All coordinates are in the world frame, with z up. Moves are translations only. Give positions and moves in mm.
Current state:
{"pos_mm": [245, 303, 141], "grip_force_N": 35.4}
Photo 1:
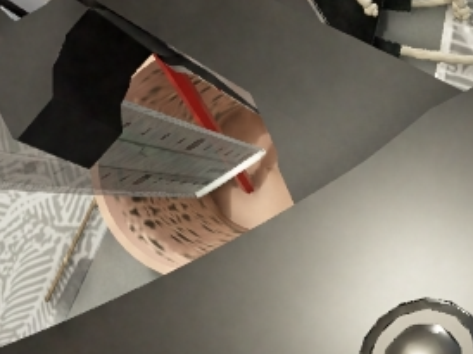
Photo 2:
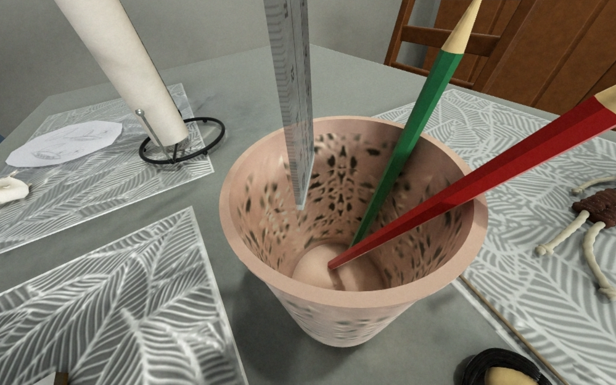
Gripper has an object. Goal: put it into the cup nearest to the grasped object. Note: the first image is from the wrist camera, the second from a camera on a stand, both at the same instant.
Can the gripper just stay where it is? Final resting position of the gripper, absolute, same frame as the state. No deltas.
[245, 303, 141]
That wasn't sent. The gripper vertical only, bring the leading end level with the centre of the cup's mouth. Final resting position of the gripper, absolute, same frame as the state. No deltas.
[245, 303, 139]
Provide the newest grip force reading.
35.4 N
